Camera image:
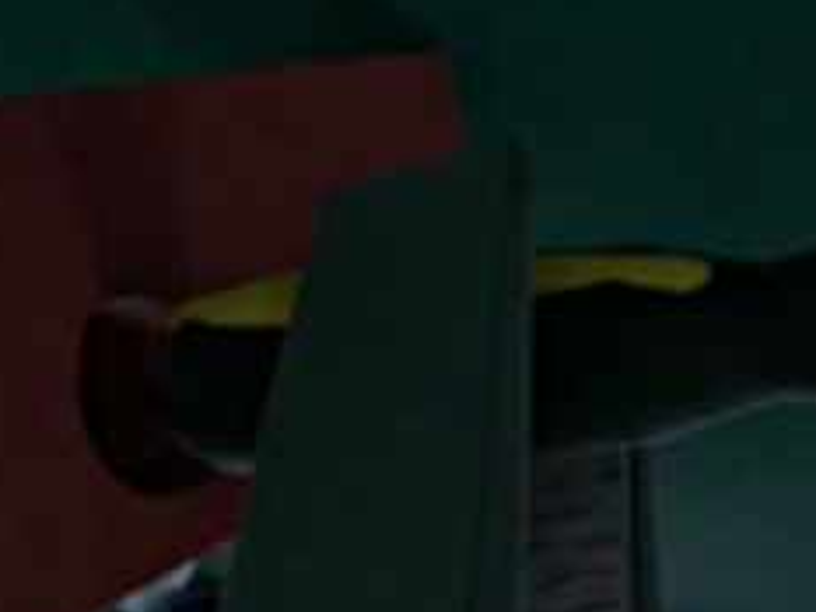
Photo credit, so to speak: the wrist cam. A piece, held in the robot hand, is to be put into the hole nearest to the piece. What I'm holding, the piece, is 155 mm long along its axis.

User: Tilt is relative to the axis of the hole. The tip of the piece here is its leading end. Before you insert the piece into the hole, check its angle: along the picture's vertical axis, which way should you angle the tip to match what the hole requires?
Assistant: Down
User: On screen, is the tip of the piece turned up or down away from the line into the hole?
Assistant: up
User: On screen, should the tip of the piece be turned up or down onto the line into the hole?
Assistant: down
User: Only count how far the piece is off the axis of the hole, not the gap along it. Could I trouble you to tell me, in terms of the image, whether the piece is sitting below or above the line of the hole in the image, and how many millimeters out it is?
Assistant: Above, 2 mm
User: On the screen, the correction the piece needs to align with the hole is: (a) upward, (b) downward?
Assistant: (b) downward
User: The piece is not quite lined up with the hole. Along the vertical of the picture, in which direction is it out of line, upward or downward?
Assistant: Upward
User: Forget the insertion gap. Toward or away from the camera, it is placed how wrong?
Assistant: Too far away from the camera
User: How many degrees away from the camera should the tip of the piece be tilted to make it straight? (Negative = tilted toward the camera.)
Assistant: 4°
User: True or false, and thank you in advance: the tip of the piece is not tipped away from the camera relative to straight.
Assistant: True
